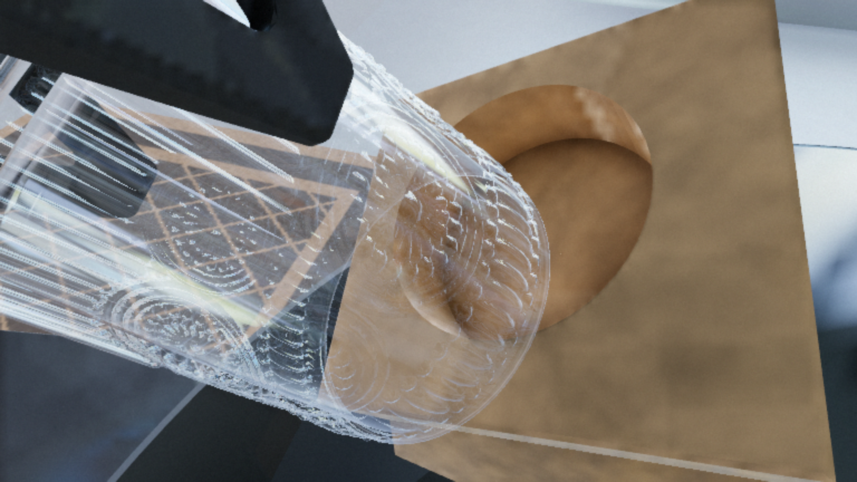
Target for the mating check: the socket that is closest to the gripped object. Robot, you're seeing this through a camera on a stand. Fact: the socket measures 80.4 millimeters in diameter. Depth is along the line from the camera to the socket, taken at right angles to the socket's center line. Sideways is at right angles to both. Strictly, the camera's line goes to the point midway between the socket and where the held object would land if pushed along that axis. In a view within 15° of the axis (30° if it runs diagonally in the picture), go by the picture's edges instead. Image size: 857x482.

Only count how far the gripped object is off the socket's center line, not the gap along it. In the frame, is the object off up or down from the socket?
down

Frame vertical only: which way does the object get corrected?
Toward the top

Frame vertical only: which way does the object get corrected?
Toward the top

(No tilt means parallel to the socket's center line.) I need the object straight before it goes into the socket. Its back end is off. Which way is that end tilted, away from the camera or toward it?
Away from the camera.

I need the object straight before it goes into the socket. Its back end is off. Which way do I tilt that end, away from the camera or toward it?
Toward the camera.
